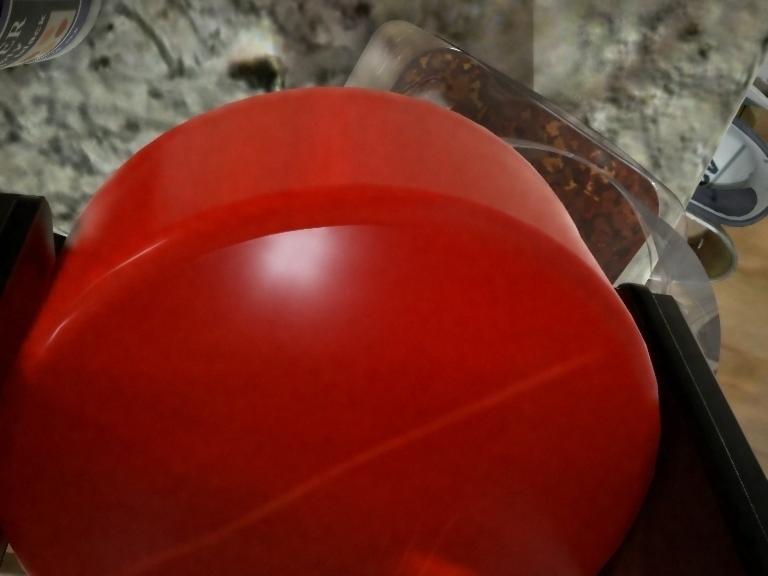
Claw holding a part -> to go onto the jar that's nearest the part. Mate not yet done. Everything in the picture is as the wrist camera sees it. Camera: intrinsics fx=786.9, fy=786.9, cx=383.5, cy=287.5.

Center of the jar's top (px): (537, 372)
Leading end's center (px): (329, 347)
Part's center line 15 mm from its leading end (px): (339, 444)
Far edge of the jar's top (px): (580, 518)
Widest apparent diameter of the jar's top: 381 px
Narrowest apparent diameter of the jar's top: 329 px
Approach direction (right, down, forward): [-0.08, -0.37, 0.93]
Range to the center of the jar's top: 10.7 cm
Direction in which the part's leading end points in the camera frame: [-0.12, -0.52, 0.84]
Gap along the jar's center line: 15.3 mm
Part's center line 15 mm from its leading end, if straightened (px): (332, 421)
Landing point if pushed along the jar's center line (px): (326, 293)
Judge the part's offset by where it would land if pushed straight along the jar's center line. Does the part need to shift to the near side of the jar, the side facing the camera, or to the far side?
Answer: far
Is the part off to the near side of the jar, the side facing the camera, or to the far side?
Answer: near
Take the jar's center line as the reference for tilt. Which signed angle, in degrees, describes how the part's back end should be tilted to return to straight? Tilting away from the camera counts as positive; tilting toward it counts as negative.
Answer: -10.1°
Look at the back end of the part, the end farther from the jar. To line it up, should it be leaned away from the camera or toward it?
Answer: Toward it
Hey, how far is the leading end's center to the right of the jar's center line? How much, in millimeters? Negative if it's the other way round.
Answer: -22.2
